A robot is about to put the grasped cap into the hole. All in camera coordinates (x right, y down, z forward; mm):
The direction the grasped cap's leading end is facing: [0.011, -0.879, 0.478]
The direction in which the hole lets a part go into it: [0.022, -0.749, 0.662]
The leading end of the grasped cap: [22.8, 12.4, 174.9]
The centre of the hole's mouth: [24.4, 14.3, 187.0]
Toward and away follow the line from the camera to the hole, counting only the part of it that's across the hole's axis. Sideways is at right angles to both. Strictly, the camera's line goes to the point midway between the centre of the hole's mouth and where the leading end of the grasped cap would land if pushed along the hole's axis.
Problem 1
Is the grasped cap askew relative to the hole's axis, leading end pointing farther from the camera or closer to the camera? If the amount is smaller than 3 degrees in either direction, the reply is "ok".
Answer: closer
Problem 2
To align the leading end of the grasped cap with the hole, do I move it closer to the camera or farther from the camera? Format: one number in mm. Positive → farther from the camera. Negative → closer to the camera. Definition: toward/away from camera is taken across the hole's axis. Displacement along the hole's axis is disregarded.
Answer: 10
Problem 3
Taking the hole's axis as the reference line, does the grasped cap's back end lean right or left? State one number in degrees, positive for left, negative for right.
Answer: 1
